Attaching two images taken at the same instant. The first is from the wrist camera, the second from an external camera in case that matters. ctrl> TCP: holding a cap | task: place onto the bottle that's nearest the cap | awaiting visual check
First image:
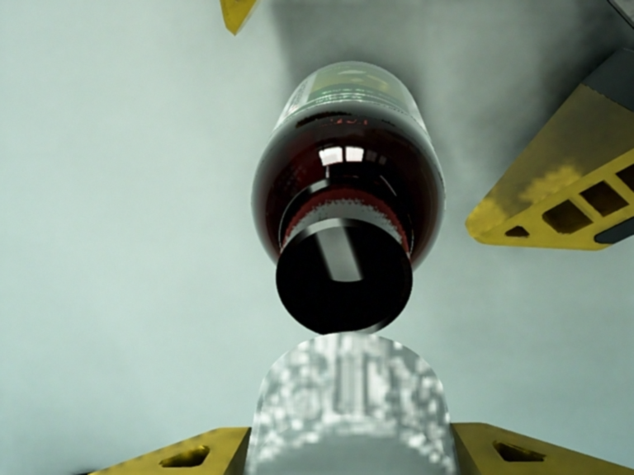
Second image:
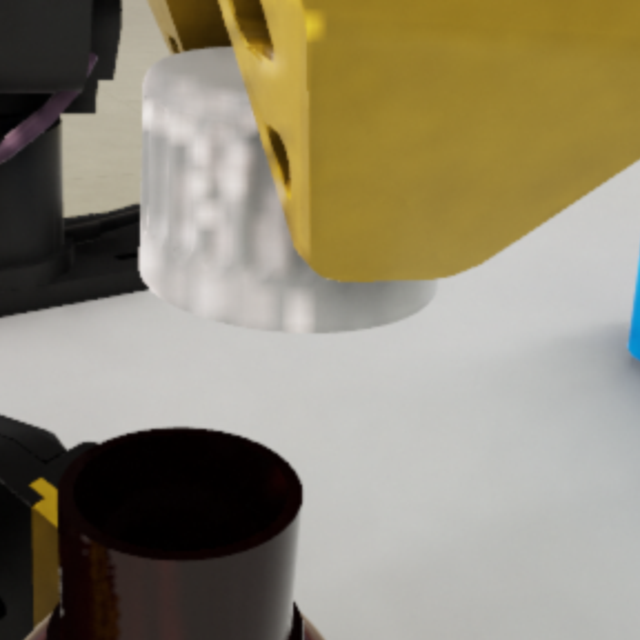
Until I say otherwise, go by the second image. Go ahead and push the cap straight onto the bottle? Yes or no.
No. Shift the cap 10 mm left and 4 mm towards the camera. Then push it straight on.
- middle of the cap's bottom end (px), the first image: [351, 411]
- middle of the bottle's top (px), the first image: [343, 281]
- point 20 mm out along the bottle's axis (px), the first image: [340, 343]
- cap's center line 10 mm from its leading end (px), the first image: [351, 458]
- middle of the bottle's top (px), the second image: [182, 487]
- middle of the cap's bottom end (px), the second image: [289, 273]
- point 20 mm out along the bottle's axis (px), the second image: [187, 314]
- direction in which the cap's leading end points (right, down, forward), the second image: [-0.08, 0.90, 0.42]
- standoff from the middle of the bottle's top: 23 mm
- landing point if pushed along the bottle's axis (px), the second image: [275, 471]
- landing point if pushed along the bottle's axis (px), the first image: [352, 328]

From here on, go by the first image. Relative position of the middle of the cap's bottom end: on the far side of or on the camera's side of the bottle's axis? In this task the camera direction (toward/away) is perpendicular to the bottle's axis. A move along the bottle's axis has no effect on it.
far side

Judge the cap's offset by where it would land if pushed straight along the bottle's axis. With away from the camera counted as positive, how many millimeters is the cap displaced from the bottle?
10 mm

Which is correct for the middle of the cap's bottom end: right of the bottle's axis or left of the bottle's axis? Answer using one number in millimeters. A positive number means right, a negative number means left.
2
